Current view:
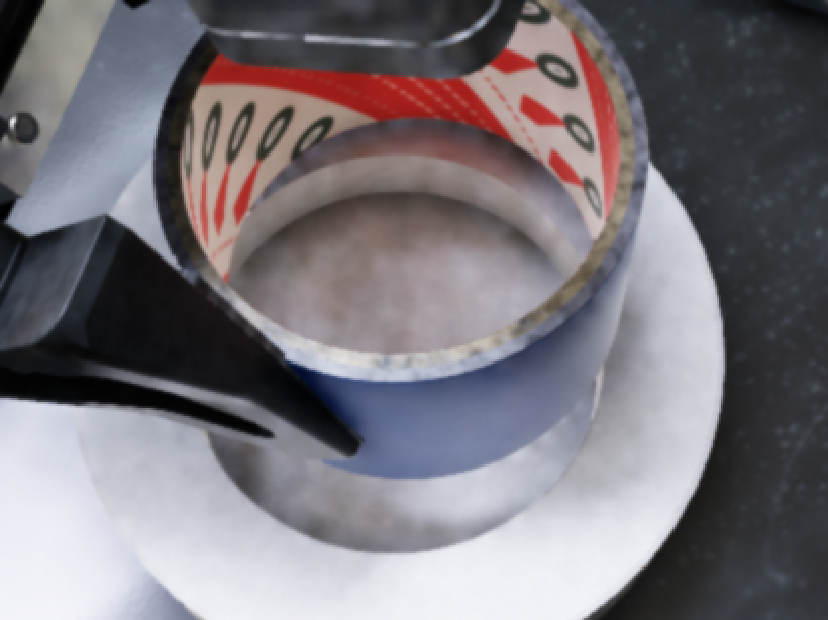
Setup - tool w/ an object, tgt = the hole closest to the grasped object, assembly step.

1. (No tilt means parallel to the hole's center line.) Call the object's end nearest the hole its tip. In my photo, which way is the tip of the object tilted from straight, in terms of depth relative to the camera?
Toward the camera
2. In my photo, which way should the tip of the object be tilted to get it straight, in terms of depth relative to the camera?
Away from the camera
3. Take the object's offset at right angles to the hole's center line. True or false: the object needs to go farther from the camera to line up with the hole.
False
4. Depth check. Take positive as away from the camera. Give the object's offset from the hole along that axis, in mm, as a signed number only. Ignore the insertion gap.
+11.8
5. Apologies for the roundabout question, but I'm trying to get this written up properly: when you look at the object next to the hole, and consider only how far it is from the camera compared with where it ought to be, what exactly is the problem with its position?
It's too far from the camera
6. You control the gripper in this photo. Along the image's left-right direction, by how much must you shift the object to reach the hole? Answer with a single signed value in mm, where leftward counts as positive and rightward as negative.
+4.5 mm
